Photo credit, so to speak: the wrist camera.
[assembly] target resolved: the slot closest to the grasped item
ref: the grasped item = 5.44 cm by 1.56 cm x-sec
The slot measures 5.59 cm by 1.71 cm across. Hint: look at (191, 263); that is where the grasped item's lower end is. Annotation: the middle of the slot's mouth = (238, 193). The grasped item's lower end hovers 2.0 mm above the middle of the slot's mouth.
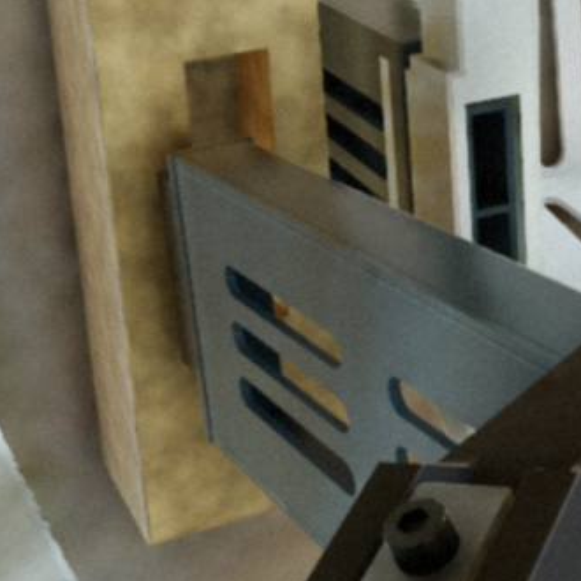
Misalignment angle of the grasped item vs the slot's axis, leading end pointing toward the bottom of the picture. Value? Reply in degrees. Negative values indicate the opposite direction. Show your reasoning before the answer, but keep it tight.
Leading end at (191, 263)
50 mm back along its center line: (302, 341)
If it were straight, that would be at (285, 366)
The difference has a component of 20.9 px toward the top of the picture
At about 5.73 px/mm, that's 20.9 / 5.73 = 3.6 mm
Its tail end leans asin(3.6 / 50) = 4° that way, so its leading end points toward the bottom of the picture
Final answer: 4
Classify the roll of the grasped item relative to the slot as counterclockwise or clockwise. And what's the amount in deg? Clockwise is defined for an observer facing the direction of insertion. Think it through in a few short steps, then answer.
Across its leading end, its midline runs from (169, 269) to (212, 257)
Matched to the slot, that would run from (169, 268) to (212, 258)
So it's rolled about 1° counterclockwise
Final answer: counterclockwise, 1 deg
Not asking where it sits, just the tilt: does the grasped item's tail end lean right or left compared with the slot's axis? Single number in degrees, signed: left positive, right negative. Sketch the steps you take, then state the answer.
Leading end at (191, 263)
50 mm back along its center line: (302, 341)
If it were straight, that would be at (285, 366)
The difference has a component of 17.0 px right
At about 5.84 px/mm, that's 17.0 / 5.84 = 2.9 mm
Its tail end leans asin(2.9 / 50) = 3° that way, so its leading end points left
Final answer: -3
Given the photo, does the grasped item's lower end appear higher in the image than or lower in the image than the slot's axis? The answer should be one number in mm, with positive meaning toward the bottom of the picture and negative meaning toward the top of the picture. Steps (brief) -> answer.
Leading end at (191, 263), slot at (238, 193)
Gap along the axis ≈ 2.0 mm
Pushed straight in, it lands at (187, 259)
Its miss has a component of 59.5 px toward the bottom of the picture
Scale that way ≈ 4.87 px/mm
Offset = 59.5 / 4.87 = 12.2 mm
Final answer: 12.2
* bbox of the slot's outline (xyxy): [183, 47, 289, 334]
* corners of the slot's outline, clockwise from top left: (183, 61), (268, 47), (289, 314), (209, 334)
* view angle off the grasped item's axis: 26 deg
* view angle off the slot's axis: 26 deg
